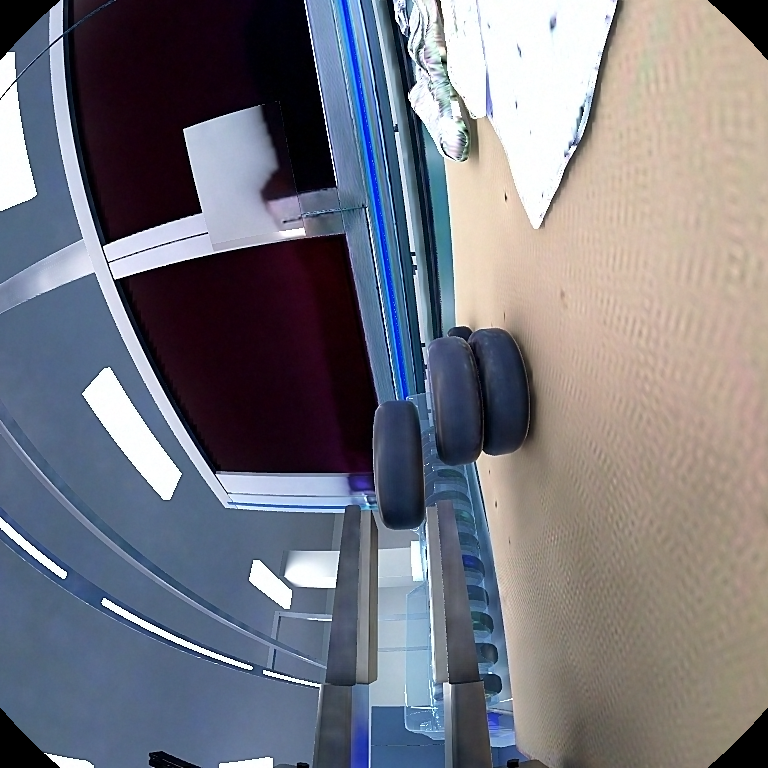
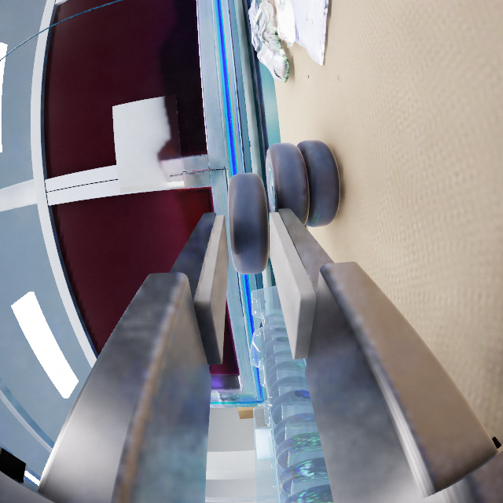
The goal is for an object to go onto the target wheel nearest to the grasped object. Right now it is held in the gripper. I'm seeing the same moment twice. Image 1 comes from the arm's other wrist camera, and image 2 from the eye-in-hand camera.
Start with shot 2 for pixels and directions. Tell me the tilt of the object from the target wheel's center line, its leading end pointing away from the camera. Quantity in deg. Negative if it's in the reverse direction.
0
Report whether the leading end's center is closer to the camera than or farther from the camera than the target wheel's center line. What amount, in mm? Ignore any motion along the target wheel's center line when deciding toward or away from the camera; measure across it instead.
12.6 mm closer
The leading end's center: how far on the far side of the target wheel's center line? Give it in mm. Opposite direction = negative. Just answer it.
-12.6
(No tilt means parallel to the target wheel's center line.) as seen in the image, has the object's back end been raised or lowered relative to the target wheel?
it's been raised.
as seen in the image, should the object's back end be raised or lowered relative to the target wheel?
it should be lowered.
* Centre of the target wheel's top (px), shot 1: (431, 403)
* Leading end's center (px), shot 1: (421, 463)
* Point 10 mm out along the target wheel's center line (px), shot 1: (402, 406)
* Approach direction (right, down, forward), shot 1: [0.99, -0.11, -0.10]
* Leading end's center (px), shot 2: (264, 222)
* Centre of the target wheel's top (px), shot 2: (270, 188)
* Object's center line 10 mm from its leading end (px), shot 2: (241, 224)
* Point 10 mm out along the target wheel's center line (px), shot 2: (249, 190)
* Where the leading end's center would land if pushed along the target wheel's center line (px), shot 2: (277, 221)
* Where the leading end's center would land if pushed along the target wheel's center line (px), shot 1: (438, 461)
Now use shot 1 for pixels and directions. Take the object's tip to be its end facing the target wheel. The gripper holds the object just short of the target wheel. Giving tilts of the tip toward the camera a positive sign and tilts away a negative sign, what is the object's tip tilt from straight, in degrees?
-2°
